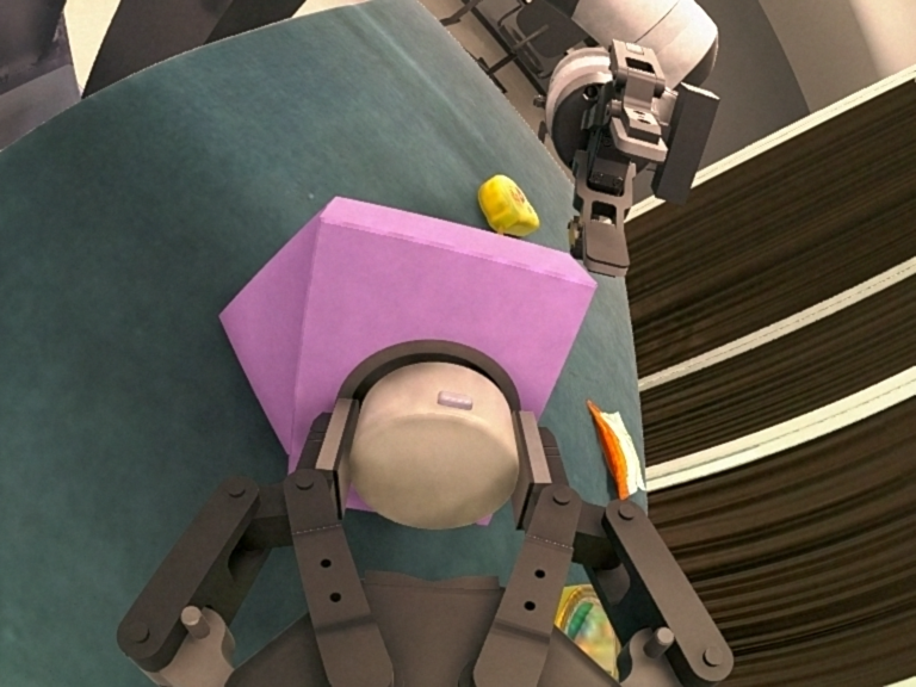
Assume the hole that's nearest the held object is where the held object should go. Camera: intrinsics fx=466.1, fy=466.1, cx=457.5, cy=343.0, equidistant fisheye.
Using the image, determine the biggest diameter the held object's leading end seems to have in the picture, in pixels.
151 px
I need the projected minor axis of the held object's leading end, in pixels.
116 px
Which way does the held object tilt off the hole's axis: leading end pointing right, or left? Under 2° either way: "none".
Right
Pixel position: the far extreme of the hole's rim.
(432, 478)
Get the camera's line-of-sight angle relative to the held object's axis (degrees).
40°
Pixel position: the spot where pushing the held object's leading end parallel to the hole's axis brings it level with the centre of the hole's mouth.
(434, 419)
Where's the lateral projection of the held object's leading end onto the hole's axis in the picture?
(428, 428)
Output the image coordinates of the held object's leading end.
(435, 425)
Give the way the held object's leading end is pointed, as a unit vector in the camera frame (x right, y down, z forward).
[-0.02, -0.50, 0.87]
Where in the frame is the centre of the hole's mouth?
(427, 422)
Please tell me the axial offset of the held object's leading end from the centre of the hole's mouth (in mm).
3 mm
